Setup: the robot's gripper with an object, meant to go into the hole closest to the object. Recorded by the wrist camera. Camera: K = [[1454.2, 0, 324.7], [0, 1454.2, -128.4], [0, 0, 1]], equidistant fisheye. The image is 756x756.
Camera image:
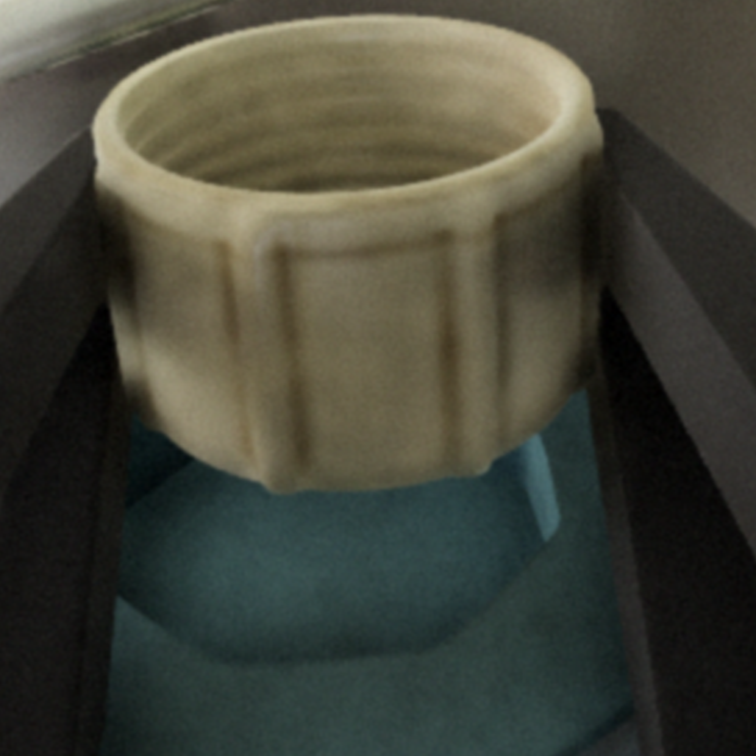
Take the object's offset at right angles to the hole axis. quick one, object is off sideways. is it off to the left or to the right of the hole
to the right

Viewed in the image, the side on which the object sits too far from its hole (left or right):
Right

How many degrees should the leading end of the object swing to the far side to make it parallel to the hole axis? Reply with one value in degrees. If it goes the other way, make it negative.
7

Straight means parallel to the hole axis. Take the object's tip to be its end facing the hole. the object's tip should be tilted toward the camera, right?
no

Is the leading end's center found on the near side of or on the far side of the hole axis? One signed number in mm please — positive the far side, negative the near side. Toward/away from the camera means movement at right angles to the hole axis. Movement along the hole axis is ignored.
-0.8
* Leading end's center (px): (361, 372)
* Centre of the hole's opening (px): (315, 484)
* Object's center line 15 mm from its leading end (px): (350, 211)
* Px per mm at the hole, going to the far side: 7.7
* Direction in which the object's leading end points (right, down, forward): [0.07, 0.97, 0.22]

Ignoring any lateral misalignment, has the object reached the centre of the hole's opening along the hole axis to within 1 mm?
No
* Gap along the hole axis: 13.3 mm
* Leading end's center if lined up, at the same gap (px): (304, 371)
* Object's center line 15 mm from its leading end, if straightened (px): (350, 223)
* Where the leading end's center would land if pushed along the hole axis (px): (369, 486)
